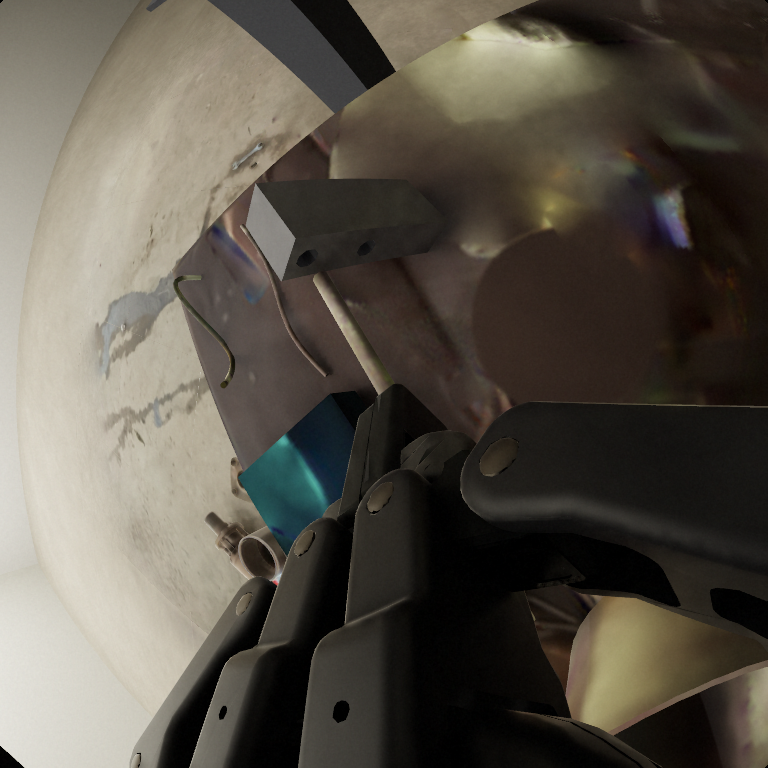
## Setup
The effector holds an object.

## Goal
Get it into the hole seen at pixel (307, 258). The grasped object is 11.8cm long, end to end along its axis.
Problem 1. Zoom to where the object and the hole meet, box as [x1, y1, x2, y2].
[250, 210, 380, 340]
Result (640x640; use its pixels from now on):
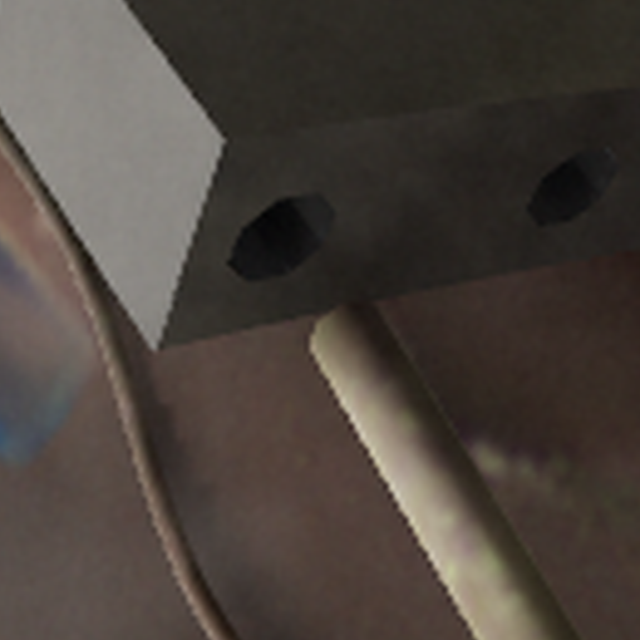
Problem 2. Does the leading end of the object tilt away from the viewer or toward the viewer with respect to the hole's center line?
away
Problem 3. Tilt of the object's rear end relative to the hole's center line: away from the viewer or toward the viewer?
toward
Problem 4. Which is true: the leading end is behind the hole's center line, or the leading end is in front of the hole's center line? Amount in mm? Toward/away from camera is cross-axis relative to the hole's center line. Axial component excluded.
behind, 8.9 mm
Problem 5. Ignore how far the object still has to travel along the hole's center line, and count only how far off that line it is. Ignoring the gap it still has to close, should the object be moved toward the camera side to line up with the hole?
Yes
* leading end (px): (347, 331)
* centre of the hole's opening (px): (282, 238)
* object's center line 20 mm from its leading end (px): (472, 542)
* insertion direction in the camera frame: [-0.56, -0.80, 0.21]
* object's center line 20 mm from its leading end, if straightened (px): (505, 552)
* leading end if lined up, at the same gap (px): (307, 271)
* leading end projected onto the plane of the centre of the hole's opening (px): (324, 299)
